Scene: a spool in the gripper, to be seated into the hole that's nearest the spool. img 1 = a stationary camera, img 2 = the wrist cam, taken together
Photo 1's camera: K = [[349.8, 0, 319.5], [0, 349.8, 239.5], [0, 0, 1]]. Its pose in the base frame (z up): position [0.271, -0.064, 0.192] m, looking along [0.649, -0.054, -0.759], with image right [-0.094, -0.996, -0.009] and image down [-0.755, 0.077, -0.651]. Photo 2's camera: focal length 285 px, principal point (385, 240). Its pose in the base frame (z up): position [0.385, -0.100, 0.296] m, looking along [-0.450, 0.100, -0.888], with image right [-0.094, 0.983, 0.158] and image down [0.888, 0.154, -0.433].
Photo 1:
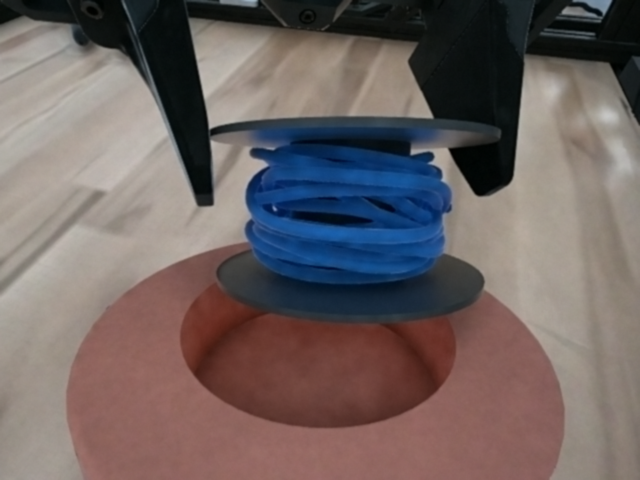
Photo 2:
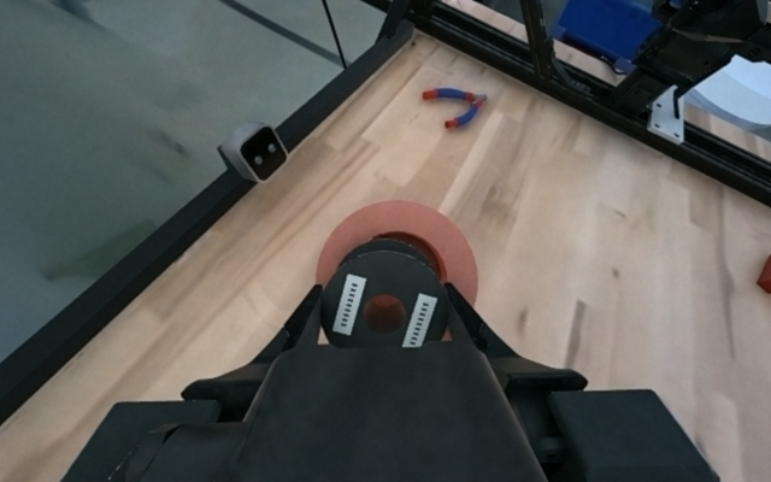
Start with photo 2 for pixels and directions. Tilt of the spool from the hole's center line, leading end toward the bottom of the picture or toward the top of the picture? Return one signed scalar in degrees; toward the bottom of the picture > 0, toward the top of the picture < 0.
-11

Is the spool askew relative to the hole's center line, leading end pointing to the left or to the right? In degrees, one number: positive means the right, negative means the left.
0

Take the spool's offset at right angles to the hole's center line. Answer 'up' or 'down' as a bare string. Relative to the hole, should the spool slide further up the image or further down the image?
up

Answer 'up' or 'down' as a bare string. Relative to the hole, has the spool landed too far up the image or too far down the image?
down
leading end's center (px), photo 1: (346, 269)
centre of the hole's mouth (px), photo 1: (319, 314)
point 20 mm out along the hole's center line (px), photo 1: (322, 248)
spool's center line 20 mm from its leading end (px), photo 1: (348, 199)
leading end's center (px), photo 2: (384, 290)
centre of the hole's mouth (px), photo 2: (396, 281)
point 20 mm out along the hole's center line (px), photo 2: (398, 286)
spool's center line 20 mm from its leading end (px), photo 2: (384, 302)
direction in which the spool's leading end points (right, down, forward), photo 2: [0.01, -0.19, 0.98]
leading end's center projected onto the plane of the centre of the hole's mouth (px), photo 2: (384, 288)
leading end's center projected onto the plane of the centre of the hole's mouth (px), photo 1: (343, 302)

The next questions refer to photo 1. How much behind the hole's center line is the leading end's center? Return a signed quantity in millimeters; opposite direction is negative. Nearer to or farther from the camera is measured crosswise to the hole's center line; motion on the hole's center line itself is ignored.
+6.9

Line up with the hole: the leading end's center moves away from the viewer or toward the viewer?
toward

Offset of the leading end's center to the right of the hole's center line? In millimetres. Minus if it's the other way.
+6.8
